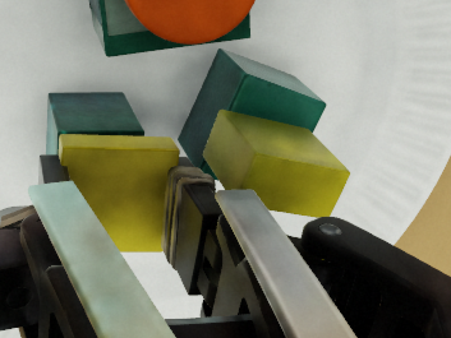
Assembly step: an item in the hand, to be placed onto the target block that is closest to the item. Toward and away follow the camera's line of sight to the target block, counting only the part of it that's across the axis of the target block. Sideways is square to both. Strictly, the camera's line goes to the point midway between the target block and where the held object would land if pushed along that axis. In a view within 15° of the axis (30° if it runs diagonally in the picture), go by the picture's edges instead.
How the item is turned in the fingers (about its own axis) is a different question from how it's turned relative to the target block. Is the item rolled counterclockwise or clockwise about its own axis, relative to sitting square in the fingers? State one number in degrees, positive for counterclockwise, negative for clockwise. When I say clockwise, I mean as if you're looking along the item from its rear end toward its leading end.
-0.9

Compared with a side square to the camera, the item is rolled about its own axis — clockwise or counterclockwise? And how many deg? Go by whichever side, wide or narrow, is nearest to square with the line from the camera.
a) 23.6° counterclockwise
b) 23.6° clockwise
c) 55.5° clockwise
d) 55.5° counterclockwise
b

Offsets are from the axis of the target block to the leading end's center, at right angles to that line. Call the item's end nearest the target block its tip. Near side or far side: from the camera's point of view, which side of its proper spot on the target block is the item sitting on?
Near side

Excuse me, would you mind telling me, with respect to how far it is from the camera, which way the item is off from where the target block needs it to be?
Too near the camera

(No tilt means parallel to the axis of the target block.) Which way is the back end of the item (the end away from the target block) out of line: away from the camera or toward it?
Toward it

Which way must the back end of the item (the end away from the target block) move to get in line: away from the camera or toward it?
Away from the camera

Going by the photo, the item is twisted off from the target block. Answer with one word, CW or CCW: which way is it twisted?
CW

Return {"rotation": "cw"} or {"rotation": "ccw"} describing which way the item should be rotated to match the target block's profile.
{"rotation": "ccw"}

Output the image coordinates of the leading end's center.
(110, 187)

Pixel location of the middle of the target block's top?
(97, 187)

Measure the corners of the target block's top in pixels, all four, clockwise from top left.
(57, 132), (146, 130), (132, 237), (52, 240)

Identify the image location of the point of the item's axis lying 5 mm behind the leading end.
(113, 195)

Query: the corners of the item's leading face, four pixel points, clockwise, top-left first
(59, 132), (172, 135), (156, 236), (51, 235)

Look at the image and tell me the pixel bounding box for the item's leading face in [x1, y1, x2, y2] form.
[51, 132, 172, 236]

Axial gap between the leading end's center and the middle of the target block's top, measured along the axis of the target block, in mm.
2.8 mm

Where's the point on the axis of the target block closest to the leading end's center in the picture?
(99, 193)

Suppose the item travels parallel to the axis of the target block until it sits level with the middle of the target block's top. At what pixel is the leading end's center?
(109, 182)
